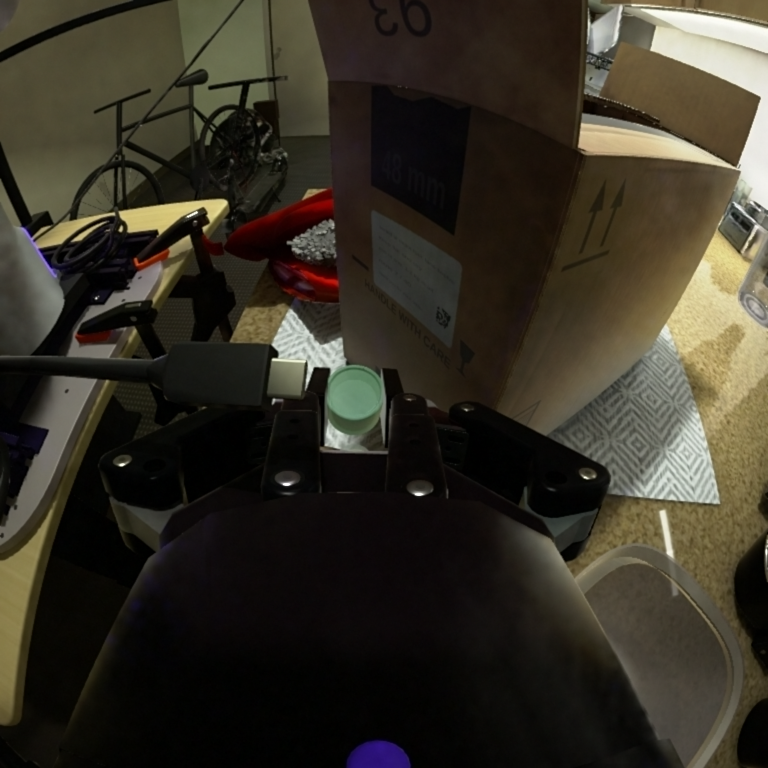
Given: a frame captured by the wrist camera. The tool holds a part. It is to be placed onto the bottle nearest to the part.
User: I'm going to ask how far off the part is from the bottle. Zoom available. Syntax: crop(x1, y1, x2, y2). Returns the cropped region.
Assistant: crop(280, 360, 420, 500)
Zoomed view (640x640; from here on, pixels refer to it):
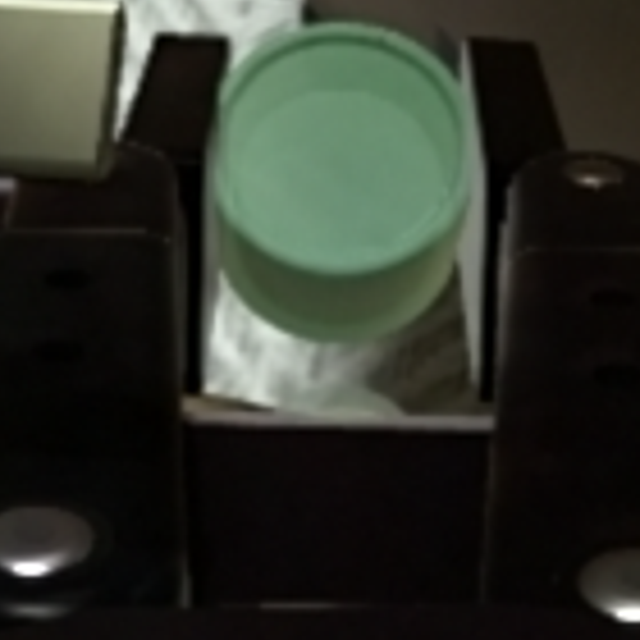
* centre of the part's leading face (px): [335, 228]
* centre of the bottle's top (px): [337, 458]
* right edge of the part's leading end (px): [458, 222]
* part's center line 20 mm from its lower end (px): [341, 146]
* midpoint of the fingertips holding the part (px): [341, 140]
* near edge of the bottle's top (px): [342, 535]
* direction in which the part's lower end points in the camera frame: [-0.10, 0.43, 0.90]
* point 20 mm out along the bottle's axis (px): [330, 375]
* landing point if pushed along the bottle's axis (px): [346, 392]
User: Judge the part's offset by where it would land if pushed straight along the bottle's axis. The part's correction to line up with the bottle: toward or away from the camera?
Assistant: Toward
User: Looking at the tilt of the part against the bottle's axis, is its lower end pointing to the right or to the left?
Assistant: left
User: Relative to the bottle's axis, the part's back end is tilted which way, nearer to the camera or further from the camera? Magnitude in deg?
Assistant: nearer, 12°
